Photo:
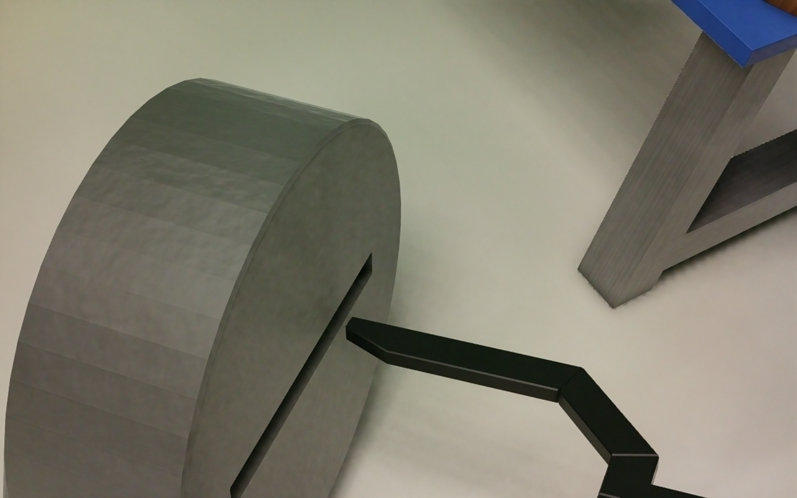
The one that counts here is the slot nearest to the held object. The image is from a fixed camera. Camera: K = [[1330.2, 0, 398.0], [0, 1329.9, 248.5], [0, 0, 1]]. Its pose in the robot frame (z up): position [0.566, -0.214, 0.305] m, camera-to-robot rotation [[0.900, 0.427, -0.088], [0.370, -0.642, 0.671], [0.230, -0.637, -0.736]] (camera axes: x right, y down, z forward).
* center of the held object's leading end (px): [287, 422]
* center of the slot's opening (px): [307, 371]
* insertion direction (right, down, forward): [-0.93, -0.26, 0.26]
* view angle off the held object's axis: 69°
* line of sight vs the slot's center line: 73°
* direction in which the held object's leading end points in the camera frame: [-0.93, -0.19, 0.30]
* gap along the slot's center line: 3.0 mm
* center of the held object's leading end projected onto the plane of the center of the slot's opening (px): [274, 418]
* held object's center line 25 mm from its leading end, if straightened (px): [399, 459]
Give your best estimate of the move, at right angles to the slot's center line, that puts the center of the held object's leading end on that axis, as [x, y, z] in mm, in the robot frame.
[0.5, 16.2, -2.2]
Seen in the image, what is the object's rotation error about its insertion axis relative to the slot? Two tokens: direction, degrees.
clockwise 6
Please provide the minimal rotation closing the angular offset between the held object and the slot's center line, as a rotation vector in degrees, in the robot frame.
[0, 5, -1]
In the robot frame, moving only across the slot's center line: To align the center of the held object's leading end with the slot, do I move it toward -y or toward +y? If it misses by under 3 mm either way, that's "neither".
+y
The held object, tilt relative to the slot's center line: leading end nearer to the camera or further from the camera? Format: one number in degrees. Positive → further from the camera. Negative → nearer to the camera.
3
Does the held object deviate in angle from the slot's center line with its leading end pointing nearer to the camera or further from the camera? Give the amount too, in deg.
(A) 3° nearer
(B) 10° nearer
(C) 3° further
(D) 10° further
C
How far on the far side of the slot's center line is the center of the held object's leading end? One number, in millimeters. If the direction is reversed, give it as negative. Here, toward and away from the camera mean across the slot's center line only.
-11.4
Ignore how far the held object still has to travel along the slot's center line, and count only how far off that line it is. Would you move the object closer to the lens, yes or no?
No
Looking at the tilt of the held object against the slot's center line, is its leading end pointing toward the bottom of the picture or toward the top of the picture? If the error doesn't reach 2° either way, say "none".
down
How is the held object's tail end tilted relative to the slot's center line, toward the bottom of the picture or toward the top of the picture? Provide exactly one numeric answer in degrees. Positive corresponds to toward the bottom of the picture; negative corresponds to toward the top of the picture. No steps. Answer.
-4
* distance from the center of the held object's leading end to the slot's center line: 16.4 mm
